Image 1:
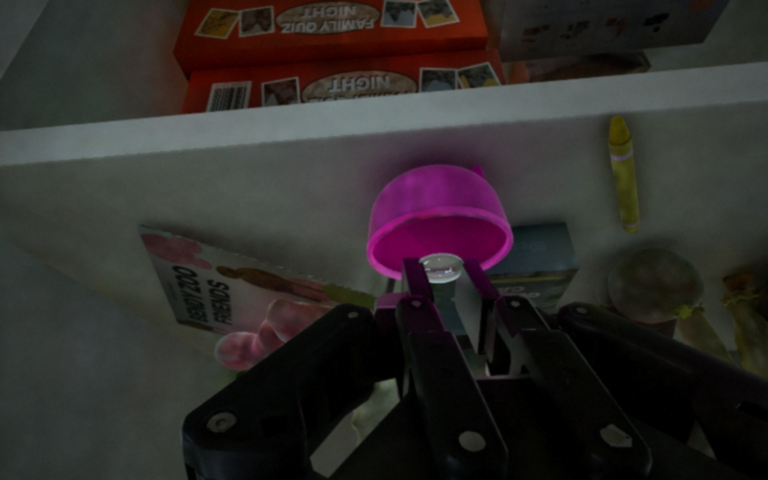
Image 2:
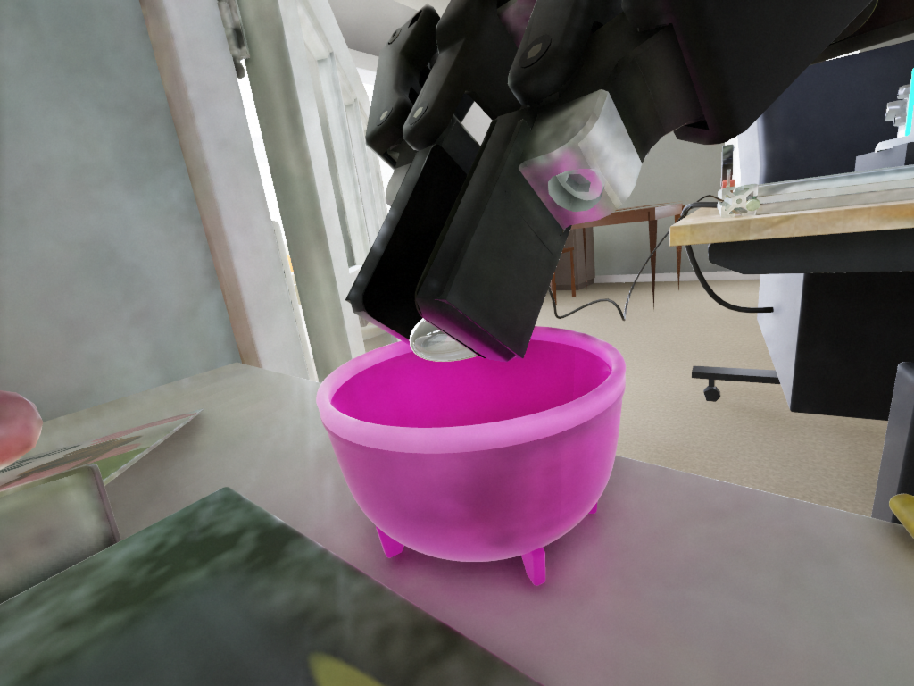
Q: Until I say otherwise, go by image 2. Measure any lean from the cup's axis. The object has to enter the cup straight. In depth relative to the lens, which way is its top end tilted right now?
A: Toward the lens
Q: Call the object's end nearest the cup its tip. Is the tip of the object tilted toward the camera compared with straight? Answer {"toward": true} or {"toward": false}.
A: {"toward": false}
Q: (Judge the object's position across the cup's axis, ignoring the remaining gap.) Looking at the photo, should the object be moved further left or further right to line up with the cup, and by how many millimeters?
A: Further right, 1 mm
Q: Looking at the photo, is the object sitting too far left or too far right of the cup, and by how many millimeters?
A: Too far left, 1 mm
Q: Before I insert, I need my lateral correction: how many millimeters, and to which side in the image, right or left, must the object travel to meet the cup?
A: 1 mm, right
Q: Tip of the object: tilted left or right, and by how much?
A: Right by 3°
